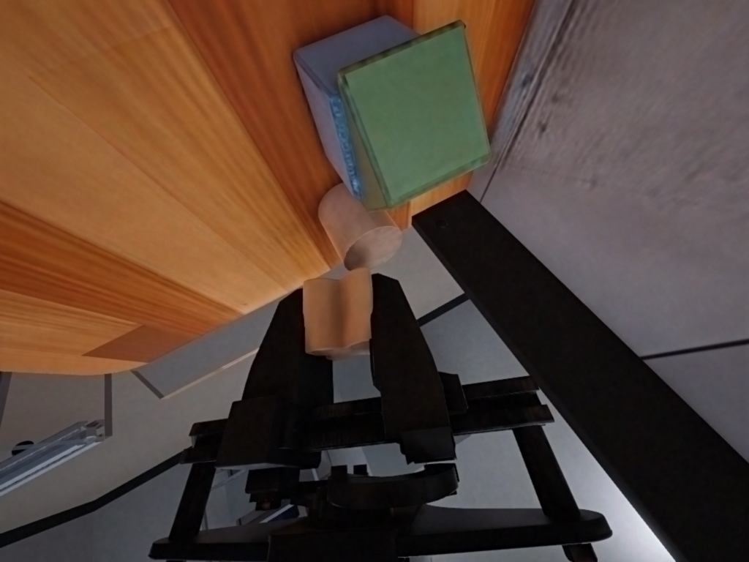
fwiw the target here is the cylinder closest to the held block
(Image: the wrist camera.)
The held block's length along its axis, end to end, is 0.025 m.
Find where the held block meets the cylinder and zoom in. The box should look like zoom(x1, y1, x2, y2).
zoom(220, 100, 490, 370)
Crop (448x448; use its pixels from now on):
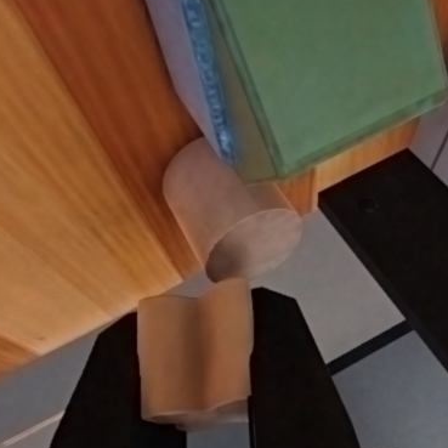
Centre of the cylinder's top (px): [255, 251]
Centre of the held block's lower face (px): [208, 309]
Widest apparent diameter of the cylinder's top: 111 px
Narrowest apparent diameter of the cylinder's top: 58 px
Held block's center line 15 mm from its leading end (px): [212, 371]
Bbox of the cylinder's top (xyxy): [205, 209, 303, 286]
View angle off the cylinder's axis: 58.7 degrees
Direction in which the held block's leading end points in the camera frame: [-0.12, -0.88, 0.45]
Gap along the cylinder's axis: 10.7 mm
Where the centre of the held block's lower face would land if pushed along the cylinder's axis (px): [190, 275]
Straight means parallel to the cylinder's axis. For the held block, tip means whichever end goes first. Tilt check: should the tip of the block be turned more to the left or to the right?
left
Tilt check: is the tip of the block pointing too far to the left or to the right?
right
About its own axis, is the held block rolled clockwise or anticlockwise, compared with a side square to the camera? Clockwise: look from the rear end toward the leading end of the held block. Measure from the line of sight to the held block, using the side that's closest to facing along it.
Anticlockwise
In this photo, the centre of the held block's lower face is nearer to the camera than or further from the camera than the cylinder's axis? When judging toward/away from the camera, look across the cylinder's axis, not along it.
Nearer
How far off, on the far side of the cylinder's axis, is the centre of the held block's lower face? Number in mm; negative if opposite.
-5.4
